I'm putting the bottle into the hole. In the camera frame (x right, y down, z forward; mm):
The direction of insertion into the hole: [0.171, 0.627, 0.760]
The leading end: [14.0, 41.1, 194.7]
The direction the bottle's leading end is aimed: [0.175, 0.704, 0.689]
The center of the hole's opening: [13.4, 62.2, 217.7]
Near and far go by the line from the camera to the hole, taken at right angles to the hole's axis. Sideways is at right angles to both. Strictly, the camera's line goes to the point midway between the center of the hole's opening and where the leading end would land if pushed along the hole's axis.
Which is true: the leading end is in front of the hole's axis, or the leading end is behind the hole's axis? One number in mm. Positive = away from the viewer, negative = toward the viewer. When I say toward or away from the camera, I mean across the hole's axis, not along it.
+0.4

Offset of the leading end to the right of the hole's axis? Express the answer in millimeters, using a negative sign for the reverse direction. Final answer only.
+6.1

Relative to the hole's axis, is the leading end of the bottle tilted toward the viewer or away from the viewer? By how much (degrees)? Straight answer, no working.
5.9 deg toward
